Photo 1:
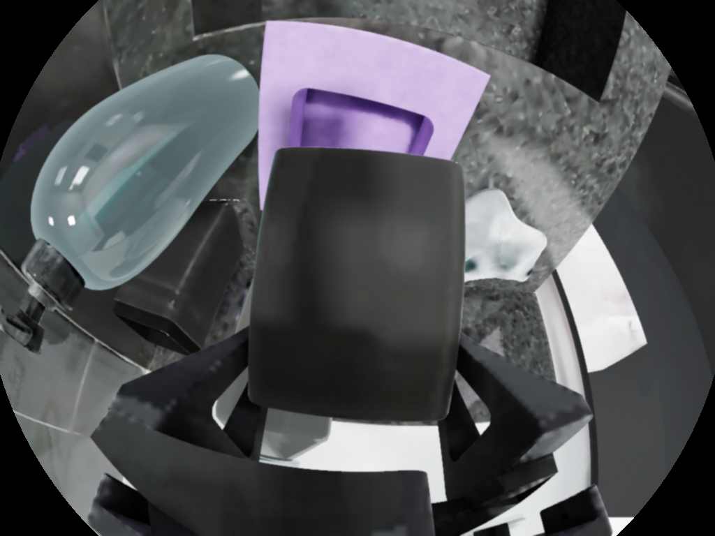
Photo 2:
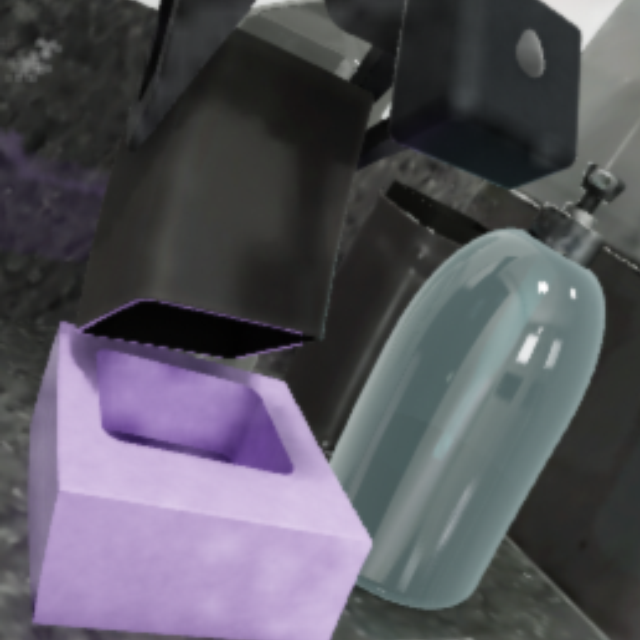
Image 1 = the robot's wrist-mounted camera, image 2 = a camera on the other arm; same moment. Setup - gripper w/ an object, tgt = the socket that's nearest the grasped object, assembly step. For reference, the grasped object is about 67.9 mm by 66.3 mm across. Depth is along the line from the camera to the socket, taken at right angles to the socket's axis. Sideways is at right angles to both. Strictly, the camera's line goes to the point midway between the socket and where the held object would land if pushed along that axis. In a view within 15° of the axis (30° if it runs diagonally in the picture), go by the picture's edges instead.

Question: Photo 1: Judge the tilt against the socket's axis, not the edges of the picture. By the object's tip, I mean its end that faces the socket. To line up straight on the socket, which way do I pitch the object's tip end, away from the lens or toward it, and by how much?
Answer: Away from the lens, 32°

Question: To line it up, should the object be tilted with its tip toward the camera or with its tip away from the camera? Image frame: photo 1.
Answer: Tilt it 32° with its tip away from the camera.

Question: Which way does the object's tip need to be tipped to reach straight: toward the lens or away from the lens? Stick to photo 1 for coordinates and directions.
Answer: Away from the lens, by 32°.

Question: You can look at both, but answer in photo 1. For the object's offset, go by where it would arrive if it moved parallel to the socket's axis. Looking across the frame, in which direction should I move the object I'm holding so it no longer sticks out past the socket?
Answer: To the left.

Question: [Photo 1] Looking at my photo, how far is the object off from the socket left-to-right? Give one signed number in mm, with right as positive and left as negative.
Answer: +9 mm

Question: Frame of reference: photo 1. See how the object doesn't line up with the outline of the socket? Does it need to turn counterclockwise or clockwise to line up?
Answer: clockwise

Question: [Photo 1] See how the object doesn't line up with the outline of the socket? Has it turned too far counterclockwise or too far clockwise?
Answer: counterclockwise
